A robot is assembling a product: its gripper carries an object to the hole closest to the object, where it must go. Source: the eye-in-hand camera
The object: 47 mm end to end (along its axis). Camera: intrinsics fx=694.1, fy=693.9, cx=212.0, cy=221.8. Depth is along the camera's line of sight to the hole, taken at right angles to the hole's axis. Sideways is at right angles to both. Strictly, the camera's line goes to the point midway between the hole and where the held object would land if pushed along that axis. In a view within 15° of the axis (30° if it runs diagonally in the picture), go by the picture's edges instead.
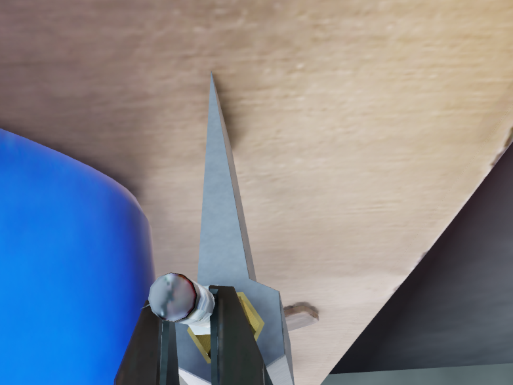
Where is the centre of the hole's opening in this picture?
(225, 326)
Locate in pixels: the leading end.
(208, 310)
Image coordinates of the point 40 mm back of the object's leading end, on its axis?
(179, 299)
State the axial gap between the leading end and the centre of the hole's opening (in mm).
8.1 mm
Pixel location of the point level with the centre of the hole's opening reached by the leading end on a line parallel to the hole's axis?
(214, 321)
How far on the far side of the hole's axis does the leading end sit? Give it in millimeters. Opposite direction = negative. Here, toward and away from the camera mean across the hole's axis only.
2.3
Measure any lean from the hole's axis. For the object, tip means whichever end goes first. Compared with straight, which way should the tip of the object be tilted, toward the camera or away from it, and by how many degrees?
Toward the camera, 15°
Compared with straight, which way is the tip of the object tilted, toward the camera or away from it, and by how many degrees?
Away from the camera, 15°
